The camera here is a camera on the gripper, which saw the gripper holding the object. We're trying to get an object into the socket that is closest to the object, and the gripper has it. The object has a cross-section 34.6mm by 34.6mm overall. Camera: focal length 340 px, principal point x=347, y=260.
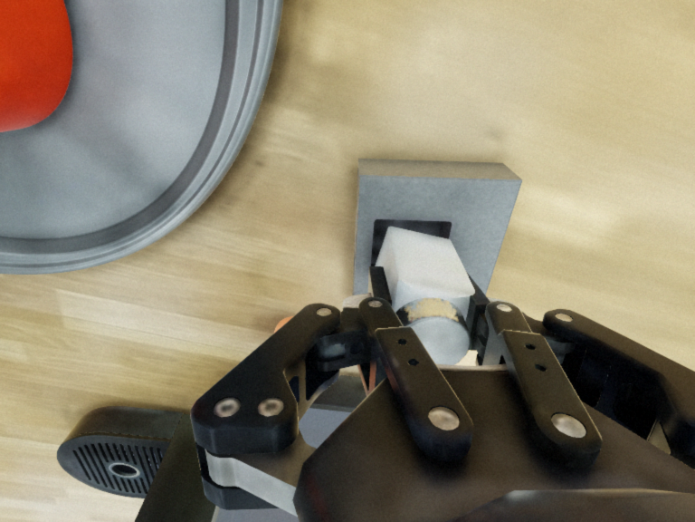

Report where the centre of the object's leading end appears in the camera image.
x=409, y=259
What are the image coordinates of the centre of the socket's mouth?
x=408, y=253
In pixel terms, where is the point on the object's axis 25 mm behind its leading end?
x=416, y=286
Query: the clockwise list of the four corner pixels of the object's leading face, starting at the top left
x=388, y=224, x=451, y=238, x=428, y=289, x=370, y=277
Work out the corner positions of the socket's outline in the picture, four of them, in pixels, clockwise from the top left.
x=374, y=219, x=452, y=221, x=438, y=284, x=369, y=281
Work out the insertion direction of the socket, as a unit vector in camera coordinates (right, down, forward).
[0.02, -0.55, 0.83]
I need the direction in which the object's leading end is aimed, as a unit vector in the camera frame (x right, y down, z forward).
[0.02, -0.54, 0.84]
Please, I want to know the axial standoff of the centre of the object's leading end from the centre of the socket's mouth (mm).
2.2
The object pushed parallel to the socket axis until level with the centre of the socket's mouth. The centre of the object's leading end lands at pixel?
x=408, y=257
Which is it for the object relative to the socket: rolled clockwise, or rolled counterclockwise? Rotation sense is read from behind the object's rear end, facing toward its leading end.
Clockwise
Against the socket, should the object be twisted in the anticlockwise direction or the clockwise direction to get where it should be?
anticlockwise
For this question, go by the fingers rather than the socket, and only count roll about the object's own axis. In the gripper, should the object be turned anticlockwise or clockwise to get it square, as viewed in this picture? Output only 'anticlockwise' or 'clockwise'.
anticlockwise
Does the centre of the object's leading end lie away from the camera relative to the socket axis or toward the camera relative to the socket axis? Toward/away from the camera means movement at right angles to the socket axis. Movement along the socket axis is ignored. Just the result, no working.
Away
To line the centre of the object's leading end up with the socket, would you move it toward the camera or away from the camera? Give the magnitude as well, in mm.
2.3 mm toward
